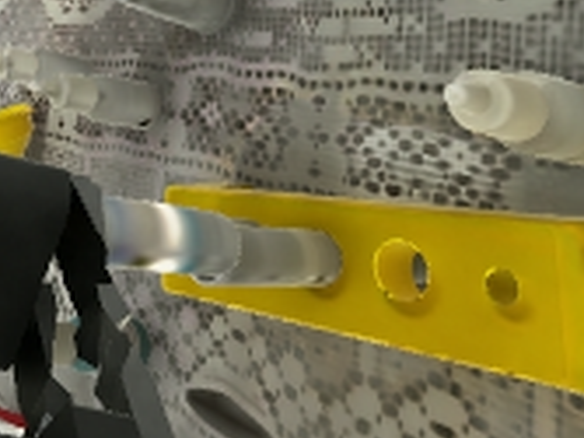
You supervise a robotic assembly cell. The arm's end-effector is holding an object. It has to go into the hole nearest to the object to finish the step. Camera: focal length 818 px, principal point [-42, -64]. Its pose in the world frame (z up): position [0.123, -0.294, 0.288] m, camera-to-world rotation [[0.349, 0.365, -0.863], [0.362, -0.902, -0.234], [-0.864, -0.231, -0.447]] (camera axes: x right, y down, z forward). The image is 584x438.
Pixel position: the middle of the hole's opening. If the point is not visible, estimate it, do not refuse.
[400, 270]
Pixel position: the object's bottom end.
[227, 245]
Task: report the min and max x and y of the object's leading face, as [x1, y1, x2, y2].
[211, 218, 244, 272]
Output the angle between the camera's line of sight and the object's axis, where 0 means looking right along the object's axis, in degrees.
52
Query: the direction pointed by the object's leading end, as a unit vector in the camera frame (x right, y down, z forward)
[0.93, 0.21, 0.31]
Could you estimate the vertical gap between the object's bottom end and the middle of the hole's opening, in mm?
66.2
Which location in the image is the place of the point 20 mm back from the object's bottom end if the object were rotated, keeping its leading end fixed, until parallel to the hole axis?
[169, 240]
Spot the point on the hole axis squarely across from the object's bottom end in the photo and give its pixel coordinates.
[237, 257]
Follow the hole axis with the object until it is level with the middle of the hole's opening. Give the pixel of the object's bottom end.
[389, 259]
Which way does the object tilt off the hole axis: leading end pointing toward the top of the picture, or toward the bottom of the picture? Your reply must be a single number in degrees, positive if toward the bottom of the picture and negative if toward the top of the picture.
+1
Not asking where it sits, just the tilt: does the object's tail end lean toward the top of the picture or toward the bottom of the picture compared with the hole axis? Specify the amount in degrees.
1 deg up
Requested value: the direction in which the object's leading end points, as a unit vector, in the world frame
[0.14, 0.07, -0.99]
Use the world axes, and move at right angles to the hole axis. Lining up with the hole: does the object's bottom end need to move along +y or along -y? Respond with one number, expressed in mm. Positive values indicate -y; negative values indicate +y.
+0.4
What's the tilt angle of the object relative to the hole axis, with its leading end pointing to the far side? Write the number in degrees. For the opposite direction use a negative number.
-9
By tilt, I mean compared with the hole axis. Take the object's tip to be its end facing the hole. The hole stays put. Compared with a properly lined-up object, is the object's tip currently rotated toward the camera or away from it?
The tip is rotated 9° toward the camera.
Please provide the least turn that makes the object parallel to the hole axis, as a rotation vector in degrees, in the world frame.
[-4, 8, 0]
